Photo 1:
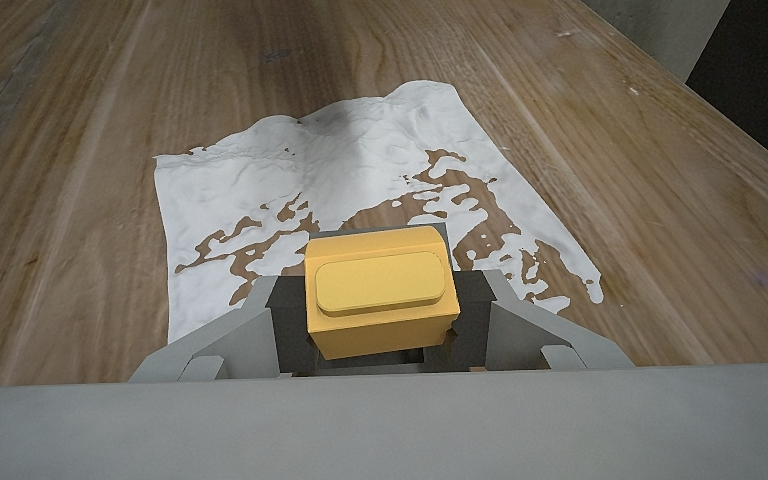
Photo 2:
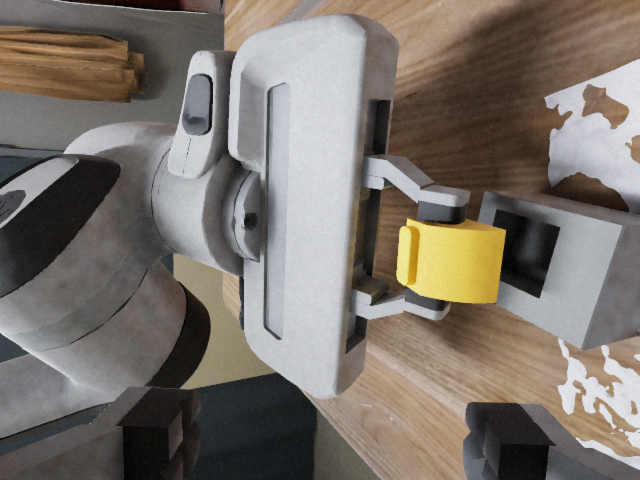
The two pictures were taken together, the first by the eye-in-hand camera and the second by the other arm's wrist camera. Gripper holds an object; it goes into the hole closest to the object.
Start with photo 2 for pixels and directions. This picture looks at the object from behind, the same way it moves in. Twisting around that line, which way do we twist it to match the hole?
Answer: Clockwise.
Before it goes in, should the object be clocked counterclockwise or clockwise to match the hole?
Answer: clockwise
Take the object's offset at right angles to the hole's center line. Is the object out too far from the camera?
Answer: Yes
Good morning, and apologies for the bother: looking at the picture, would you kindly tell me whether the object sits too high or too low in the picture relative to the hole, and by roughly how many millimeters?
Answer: Too low, by 1.3 mm
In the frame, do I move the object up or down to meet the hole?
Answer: up
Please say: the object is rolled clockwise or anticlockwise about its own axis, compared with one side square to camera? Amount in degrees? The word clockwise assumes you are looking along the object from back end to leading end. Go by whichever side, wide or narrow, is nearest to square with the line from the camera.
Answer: Clockwise, 17°
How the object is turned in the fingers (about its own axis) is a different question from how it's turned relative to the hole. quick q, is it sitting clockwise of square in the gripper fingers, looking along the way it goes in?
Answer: no
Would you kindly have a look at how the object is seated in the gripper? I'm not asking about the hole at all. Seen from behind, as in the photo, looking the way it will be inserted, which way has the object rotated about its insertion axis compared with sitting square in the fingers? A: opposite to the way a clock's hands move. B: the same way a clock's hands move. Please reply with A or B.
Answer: A
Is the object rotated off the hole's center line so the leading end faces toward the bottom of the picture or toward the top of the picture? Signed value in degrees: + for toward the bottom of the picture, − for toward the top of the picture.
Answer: 1
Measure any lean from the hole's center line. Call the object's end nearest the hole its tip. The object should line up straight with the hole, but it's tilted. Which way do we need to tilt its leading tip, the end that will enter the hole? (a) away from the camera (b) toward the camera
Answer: a
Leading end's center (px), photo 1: [377, 296]
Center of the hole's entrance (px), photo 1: [372, 317]
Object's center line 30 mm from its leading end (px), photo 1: [375, 251]
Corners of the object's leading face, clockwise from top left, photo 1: [318, 253], [422, 241], [442, 344], [325, 360]
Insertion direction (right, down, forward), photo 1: [0.07, 0.62, 0.78]
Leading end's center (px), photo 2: [477, 257]
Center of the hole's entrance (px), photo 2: [517, 251]
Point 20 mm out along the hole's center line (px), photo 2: [487, 253]
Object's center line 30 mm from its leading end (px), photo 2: [418, 260]
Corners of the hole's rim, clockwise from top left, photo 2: [496, 208], [560, 227], [539, 298], [481, 271]
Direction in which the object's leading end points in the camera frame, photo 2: [0.96, -0.03, 0.27]
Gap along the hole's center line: 20.3 mm
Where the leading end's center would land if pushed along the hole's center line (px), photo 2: [507, 255]
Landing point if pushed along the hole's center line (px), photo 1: [382, 328]
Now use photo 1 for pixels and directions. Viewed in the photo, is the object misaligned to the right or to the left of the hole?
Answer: Right
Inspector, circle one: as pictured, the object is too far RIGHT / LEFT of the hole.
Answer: Right
